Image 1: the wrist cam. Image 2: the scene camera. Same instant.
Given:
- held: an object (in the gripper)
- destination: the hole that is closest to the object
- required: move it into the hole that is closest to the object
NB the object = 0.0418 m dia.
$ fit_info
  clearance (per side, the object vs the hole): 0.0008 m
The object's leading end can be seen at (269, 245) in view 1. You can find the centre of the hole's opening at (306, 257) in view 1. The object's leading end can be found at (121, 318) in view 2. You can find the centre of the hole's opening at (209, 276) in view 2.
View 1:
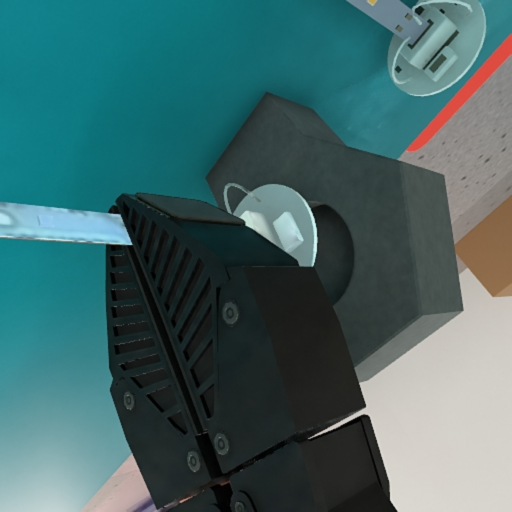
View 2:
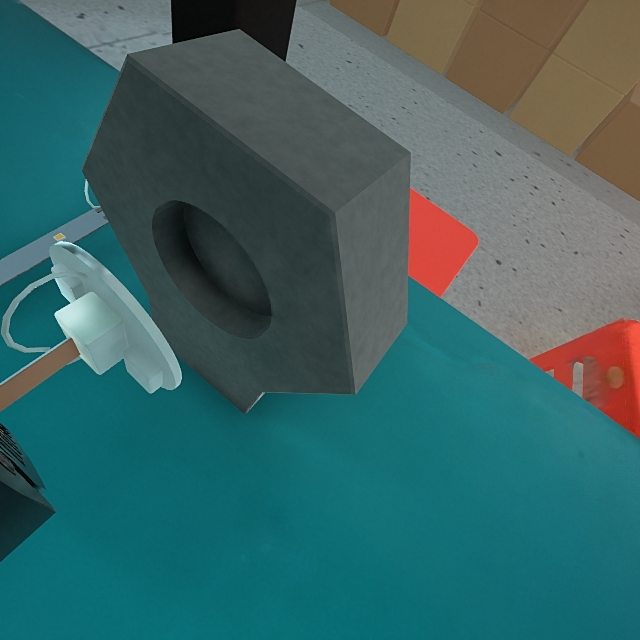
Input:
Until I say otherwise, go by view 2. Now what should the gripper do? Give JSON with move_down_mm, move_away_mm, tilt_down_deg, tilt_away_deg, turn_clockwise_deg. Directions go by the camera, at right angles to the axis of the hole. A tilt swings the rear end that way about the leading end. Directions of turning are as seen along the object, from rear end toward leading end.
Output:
{"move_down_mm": 4.0, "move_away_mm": -2.8, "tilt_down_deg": 1, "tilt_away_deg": -3, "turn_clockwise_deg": 0}
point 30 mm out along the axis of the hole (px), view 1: (250, 255)
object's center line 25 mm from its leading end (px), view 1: (214, 237)
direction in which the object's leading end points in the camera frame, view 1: [0.70, 0.08, 0.71]
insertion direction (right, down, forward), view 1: [0.71, 0.03, 0.71]
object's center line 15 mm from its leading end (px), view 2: (61, 358)
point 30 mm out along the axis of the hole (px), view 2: (114, 345)
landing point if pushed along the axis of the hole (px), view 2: (196, 267)
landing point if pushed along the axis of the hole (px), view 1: (313, 248)
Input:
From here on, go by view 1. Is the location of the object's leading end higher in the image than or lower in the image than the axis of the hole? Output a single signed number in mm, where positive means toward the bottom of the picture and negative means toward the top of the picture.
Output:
-3.7
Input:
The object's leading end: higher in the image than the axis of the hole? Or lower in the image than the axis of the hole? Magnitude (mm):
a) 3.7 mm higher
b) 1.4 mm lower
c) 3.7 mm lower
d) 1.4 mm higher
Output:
a
